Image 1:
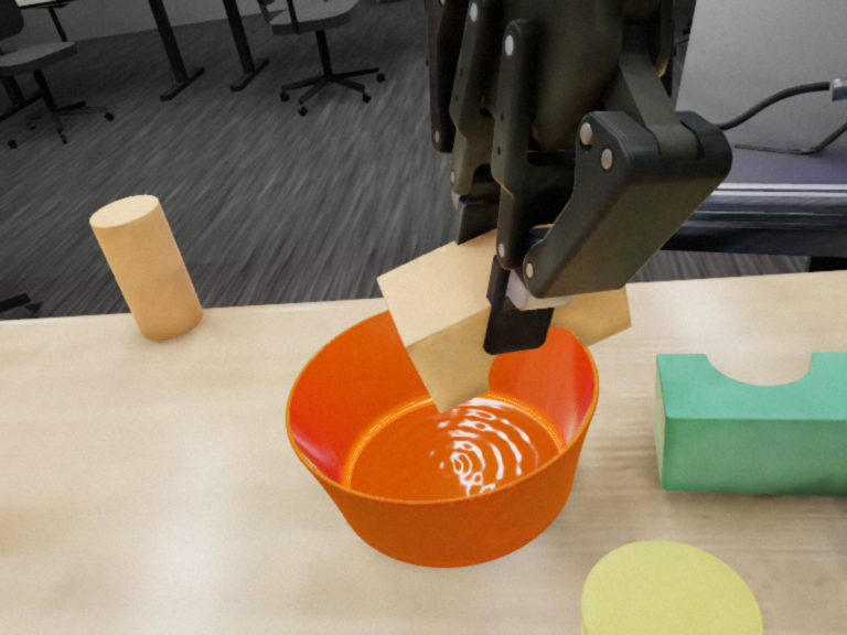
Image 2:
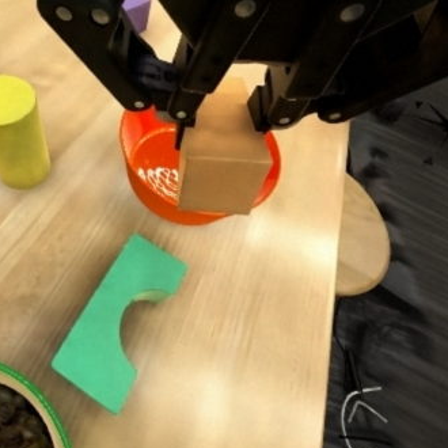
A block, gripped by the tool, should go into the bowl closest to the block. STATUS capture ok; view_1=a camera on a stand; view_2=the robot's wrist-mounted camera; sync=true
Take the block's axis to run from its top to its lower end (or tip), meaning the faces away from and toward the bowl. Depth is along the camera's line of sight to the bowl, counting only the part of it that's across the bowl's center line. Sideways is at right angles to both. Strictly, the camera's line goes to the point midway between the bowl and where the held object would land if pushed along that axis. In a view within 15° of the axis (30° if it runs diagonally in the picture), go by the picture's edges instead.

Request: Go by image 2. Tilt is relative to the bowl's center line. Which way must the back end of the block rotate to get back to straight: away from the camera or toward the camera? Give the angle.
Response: Toward the camera, 7°

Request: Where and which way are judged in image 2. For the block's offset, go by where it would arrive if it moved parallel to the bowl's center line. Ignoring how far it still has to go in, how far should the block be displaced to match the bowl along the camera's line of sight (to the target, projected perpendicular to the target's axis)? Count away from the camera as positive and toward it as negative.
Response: +29.9 mm

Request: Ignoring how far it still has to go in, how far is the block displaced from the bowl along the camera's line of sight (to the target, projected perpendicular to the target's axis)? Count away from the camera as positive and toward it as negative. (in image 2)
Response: -29.9 mm

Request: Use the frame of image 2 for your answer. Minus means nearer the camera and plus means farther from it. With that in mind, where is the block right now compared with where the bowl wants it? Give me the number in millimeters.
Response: -29.9 mm

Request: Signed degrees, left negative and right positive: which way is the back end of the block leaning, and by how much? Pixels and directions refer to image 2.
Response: -13°

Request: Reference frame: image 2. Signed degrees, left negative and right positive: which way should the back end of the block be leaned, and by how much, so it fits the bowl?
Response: +13°
